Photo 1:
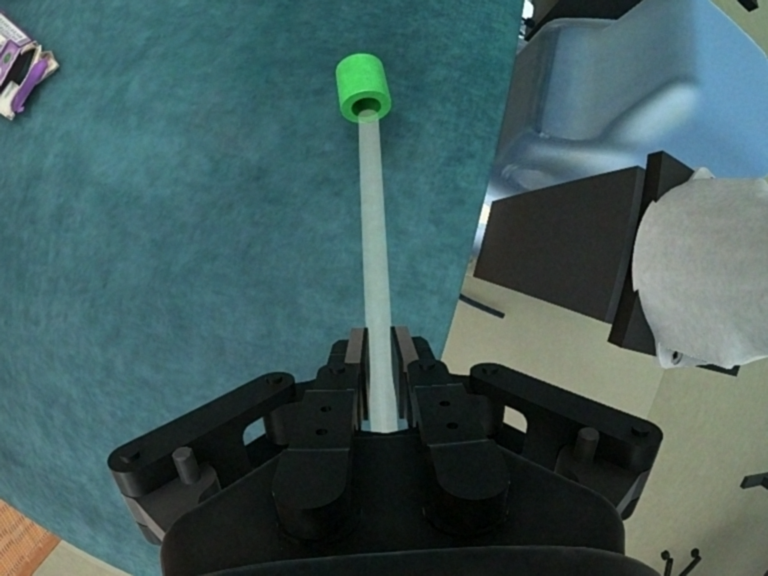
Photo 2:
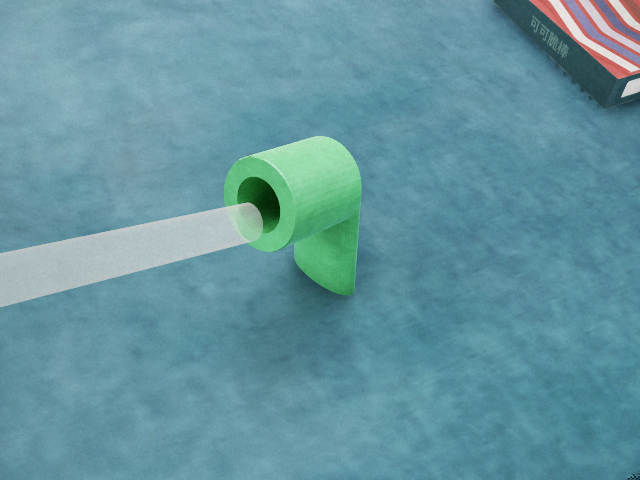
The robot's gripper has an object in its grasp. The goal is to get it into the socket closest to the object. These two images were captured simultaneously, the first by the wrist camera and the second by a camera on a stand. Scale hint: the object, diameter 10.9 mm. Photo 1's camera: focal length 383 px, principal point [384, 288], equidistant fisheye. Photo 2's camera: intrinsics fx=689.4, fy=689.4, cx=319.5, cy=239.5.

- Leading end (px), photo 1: [368, 116]
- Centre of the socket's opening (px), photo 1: [366, 107]
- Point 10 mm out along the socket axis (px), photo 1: [368, 121]
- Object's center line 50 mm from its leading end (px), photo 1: [371, 191]
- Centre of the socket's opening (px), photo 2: [258, 205]
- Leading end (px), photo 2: [249, 222]
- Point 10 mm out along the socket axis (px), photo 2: [232, 214]
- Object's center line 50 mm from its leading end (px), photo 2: [85, 260]
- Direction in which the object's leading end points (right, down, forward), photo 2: [0.68, -0.19, 0.71]
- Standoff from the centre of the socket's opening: 3 mm
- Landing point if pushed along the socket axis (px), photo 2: [256, 219]
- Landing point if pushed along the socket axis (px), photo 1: [367, 112]
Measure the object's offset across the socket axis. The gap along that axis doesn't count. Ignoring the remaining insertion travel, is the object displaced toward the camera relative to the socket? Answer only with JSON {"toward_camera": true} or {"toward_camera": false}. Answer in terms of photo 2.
{"toward_camera": false}
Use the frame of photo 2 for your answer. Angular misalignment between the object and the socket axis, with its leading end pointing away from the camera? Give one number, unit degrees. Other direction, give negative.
-2
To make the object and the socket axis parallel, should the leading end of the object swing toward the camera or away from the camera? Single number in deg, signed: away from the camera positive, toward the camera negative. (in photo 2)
2
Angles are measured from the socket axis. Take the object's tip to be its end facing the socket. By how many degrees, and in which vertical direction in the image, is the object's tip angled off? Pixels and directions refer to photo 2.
6° down
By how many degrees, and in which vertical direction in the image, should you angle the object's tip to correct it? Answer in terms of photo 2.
6° up
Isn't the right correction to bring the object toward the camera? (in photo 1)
Yes
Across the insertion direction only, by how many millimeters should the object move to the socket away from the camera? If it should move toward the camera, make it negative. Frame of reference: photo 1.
-4 mm
